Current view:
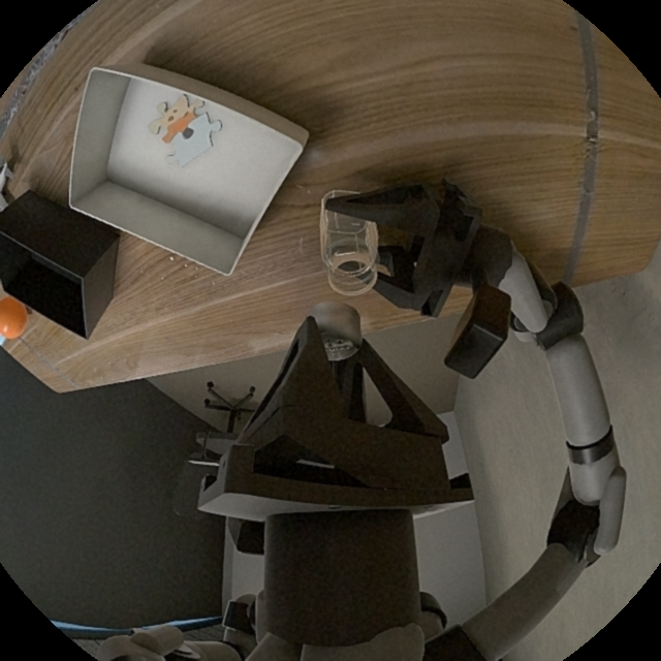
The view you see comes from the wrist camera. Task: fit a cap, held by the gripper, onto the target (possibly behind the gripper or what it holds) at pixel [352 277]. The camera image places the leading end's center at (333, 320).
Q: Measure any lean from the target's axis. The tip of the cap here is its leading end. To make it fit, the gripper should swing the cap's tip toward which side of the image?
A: Left
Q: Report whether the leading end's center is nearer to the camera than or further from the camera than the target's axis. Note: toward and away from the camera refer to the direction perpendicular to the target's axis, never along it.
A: further
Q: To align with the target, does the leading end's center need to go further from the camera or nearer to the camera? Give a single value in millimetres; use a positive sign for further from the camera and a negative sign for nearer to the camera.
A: -17.8
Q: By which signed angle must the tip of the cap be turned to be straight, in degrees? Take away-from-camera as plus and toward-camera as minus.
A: +3°
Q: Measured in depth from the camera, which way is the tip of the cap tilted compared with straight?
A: Toward the camera
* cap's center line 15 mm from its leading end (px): (332, 339)
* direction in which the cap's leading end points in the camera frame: [0.04, -0.79, 0.62]
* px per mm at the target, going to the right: 1.6
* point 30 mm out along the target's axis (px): (356, 312)
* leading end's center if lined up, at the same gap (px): (354, 297)
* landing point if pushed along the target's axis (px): (332, 300)
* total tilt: 4 degrees
